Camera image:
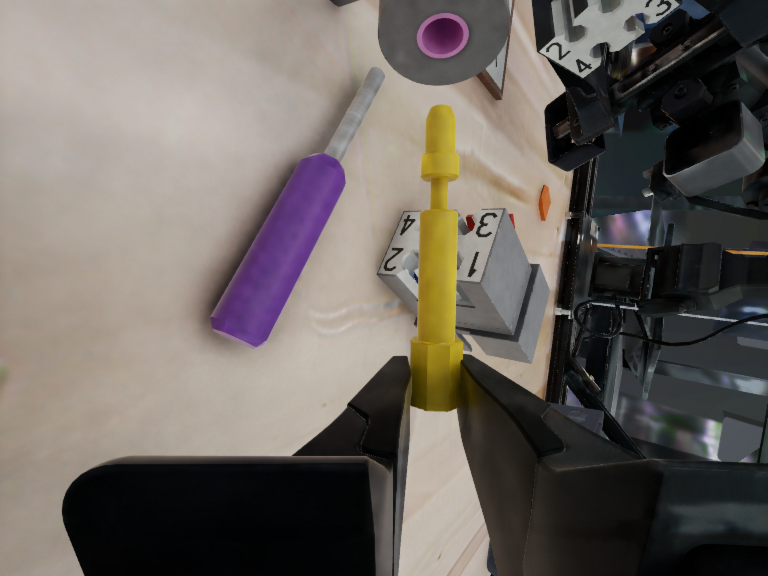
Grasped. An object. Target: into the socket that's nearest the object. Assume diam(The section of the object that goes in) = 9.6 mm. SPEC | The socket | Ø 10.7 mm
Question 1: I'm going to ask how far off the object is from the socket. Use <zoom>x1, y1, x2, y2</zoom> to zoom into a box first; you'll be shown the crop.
<zoom>300, 0, 580, 280</zoom>
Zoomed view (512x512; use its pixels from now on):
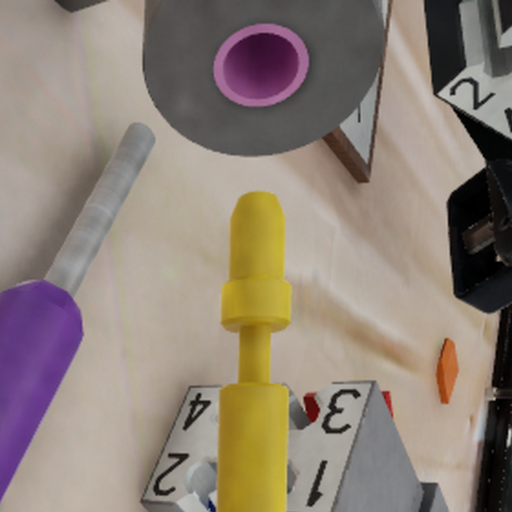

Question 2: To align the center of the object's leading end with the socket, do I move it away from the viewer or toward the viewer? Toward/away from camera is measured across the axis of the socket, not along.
toward

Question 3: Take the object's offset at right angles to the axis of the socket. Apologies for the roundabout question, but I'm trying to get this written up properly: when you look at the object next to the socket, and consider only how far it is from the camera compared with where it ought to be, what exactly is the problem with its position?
It's too far from the camera

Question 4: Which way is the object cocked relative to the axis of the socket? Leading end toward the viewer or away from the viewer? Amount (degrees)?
20° toward

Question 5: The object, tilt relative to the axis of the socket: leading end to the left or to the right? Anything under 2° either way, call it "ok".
ok

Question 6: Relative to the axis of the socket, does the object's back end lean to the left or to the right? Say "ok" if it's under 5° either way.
ok

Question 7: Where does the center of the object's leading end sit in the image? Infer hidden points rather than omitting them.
(257, 197)

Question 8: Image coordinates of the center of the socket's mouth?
(260, 67)

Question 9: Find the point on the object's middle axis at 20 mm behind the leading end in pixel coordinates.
(254, 346)

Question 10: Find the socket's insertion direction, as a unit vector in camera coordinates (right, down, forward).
[0.04, -0.96, 0.29]

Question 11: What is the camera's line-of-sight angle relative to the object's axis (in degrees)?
69

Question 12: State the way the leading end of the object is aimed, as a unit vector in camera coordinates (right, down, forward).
[0.01, -1.00, -0.05]

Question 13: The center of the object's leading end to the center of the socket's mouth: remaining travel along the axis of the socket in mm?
20.6 mm

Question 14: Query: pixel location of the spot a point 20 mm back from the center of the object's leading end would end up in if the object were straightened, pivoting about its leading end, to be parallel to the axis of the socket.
(258, 326)

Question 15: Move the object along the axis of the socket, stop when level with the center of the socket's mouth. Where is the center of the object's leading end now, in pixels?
(257, 78)
